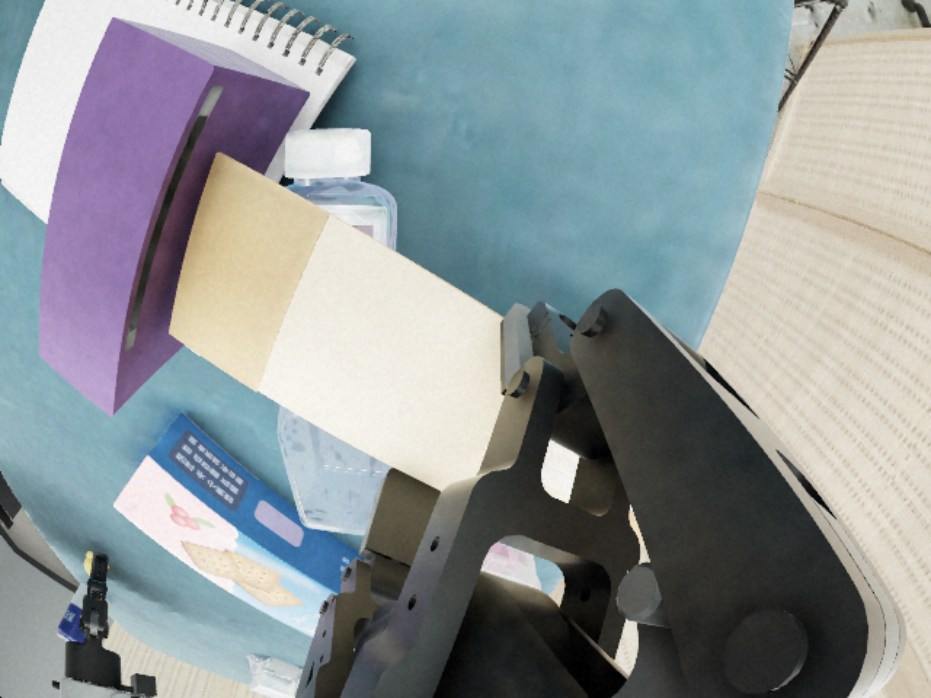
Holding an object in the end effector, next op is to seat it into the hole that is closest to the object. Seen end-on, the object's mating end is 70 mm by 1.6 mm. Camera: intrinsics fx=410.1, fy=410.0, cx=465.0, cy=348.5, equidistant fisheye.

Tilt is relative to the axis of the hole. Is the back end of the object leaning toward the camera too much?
Yes
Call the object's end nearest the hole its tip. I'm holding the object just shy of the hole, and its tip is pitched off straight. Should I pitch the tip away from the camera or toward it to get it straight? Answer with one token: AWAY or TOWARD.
TOWARD
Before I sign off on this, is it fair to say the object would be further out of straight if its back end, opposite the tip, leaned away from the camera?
No
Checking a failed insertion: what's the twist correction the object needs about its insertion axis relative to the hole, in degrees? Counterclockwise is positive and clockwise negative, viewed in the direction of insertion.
-3°
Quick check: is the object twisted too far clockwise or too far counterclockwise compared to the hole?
counterclockwise
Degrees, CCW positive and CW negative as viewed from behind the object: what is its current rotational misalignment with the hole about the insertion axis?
3°
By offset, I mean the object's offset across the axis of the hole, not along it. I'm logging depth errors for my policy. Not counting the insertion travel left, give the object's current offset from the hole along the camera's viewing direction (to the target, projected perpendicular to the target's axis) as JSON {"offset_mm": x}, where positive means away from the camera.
{"offset_mm": 18.8}
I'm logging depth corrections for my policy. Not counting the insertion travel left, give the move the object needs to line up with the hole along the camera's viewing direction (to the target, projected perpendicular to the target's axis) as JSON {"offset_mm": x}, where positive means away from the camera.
{"offset_mm": -18.8}
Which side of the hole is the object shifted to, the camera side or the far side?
The far side, 18.8 mm.
